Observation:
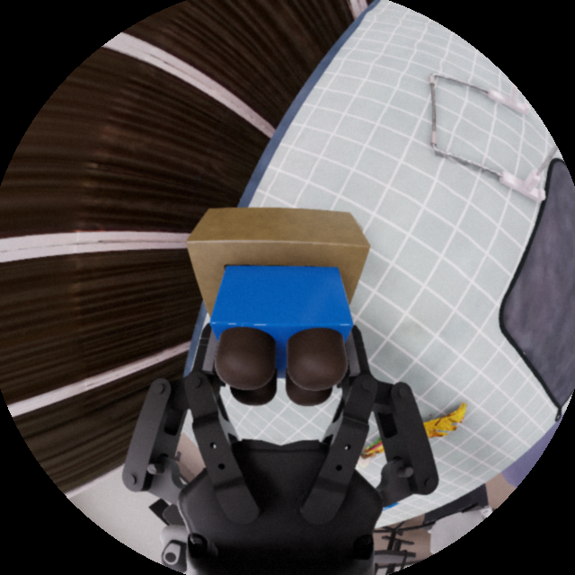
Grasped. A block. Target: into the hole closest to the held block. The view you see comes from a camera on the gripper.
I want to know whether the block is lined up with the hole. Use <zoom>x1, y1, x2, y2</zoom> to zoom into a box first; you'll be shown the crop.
<zoom>170, 230, 410, 470</zoom>
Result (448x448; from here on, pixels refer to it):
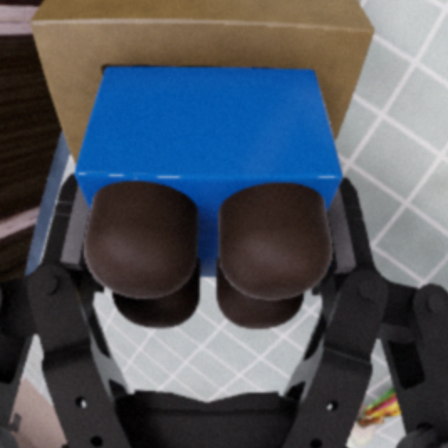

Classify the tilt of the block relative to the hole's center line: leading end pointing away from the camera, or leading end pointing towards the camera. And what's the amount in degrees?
Towards, 1°

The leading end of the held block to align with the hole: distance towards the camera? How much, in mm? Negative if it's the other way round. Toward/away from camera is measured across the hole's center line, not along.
-4.2

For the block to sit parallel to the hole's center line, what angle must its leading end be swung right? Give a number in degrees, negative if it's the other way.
0

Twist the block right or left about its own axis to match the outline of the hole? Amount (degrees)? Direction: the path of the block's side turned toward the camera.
Right, 1°

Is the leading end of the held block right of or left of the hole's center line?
Right

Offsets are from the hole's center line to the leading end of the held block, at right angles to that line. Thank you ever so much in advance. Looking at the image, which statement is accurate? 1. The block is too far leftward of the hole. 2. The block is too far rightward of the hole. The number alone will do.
2
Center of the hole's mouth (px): [201, 136]
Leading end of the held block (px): [209, 138]
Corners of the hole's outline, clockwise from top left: [100, 64], [305, 69], [275, 187], [125, 184]
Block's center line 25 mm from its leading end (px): [208, 200]
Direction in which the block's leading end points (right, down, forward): [-0.01, -0.70, 0.71]
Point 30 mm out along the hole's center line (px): [200, 209]
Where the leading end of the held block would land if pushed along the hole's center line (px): [209, 128]
